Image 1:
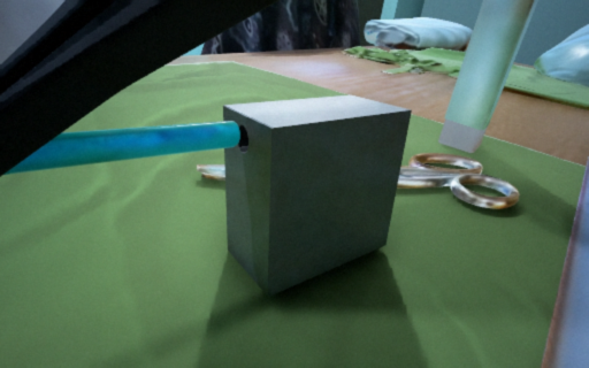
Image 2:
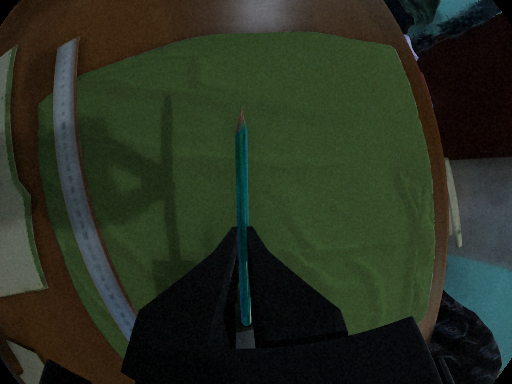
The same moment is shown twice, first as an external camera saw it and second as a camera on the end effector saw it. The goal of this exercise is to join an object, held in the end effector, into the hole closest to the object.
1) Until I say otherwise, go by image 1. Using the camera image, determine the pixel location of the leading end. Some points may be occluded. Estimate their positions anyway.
(235, 133)

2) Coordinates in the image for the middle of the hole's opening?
(242, 139)

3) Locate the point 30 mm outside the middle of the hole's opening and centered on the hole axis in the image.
(138, 154)

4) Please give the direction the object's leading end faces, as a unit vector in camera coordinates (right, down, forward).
[0.81, -0.17, 0.56]

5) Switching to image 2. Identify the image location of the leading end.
(246, 322)

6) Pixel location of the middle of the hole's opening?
(246, 323)

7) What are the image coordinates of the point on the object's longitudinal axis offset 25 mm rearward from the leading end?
(245, 292)

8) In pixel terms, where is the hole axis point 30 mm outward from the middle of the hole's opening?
(244, 286)

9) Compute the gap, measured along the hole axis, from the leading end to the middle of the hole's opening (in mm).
2.7

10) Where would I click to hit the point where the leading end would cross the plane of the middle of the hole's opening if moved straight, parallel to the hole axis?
(246, 325)

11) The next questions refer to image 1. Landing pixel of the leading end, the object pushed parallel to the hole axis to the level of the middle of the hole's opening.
(244, 132)

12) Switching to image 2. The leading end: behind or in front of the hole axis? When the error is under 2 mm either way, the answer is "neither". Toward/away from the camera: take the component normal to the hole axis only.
in front

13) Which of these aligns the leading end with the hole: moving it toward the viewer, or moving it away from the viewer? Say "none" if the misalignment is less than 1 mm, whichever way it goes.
away

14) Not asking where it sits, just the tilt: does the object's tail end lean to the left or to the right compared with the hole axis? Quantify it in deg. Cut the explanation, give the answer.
0 degrees

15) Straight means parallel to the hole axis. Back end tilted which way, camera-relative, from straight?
Toward the camera.

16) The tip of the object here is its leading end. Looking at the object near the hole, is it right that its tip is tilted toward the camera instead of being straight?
No
